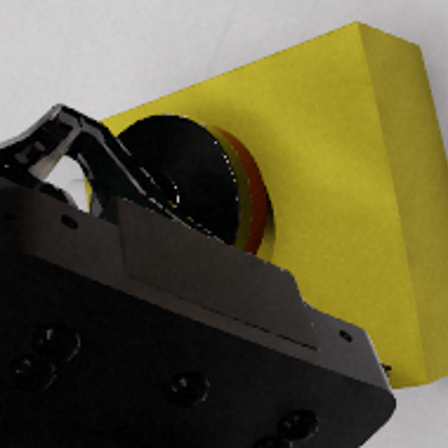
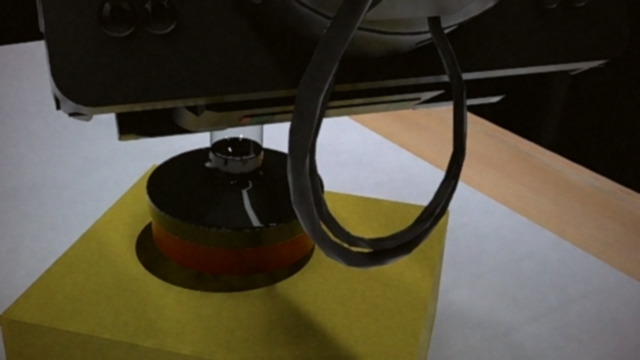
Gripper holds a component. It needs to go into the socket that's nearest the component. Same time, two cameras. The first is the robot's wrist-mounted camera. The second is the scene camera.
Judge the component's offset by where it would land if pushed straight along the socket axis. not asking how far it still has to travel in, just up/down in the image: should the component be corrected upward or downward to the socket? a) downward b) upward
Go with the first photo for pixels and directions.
a
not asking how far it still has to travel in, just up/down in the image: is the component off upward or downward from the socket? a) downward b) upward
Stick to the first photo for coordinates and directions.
b
